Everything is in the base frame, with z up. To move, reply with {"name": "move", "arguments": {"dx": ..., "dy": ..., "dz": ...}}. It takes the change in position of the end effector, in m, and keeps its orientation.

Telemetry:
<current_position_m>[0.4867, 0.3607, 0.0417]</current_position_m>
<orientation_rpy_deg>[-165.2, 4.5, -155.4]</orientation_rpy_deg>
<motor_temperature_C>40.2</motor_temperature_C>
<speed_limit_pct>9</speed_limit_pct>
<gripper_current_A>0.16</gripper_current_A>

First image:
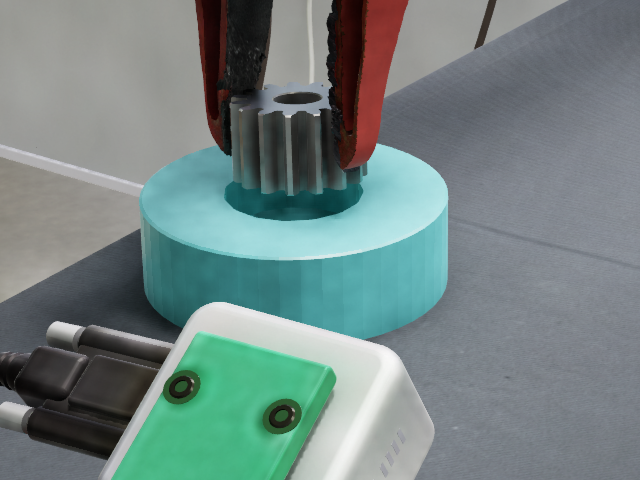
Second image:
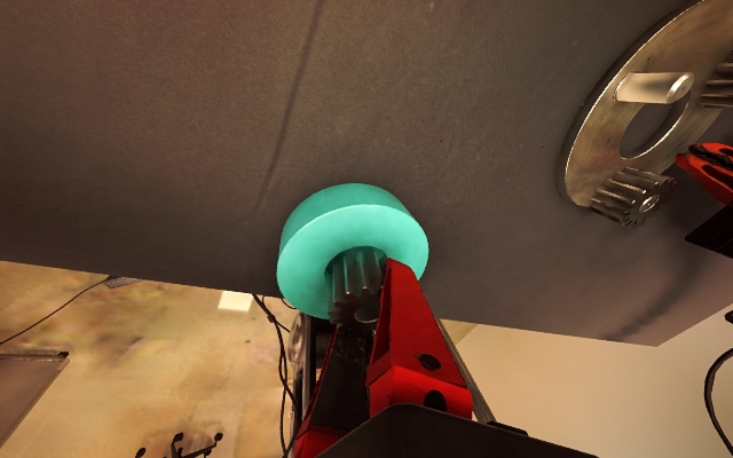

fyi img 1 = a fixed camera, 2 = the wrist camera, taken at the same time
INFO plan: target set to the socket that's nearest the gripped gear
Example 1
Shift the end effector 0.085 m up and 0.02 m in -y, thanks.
{"name": "move", "arguments": {"dx": 0.0000, "dy": -0.0200, "dz": 0.0850}}
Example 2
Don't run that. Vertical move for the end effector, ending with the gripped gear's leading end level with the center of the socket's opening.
{"name": "move", "arguments": {"dx": 0.0000, "dy": 0.0000, "dz": -0.0064}}
